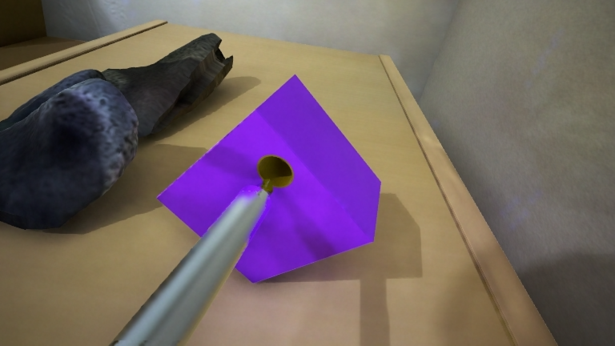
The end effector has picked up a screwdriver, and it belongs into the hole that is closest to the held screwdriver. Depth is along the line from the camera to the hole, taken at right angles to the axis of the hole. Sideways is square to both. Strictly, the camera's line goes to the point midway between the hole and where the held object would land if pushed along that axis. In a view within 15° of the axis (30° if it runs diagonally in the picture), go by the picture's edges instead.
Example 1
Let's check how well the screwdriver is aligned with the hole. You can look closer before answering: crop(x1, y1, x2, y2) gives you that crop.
crop(190, 120, 340, 270)
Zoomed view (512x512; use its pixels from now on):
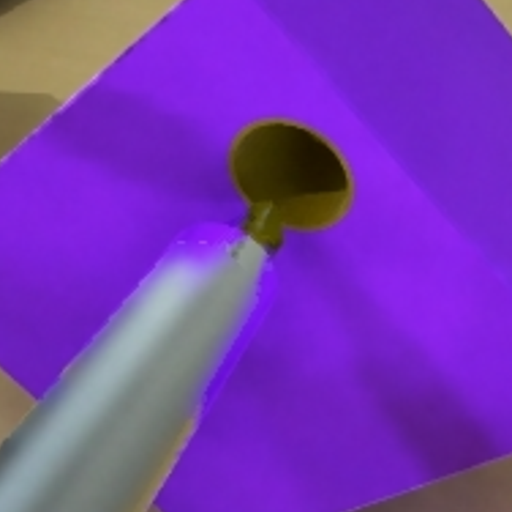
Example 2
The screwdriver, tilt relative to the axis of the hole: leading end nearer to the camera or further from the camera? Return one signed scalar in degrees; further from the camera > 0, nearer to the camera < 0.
8
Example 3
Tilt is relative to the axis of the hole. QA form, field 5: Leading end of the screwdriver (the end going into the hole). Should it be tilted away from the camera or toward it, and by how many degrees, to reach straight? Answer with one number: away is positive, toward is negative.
-8°
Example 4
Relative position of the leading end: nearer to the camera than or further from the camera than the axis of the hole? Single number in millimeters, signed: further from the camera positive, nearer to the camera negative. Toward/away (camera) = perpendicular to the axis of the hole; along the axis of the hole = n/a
3
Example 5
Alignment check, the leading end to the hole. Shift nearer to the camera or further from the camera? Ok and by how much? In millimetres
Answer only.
3 mm nearer
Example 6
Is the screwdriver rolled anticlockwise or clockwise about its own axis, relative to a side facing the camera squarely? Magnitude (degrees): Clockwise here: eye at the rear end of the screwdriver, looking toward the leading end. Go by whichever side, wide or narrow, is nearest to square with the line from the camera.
15° clockwise
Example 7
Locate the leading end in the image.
(271,205)
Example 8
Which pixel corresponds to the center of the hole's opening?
(290,176)
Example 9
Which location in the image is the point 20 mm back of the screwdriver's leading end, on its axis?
(176,334)
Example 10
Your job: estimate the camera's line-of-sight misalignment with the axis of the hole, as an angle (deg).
41
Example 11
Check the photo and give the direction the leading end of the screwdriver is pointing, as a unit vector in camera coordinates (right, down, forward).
[0.23, -0.44, 0.87]
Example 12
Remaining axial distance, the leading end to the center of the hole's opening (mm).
1 mm
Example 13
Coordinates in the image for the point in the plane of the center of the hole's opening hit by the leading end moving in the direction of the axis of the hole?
(276,198)
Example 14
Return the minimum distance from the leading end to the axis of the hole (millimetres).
3
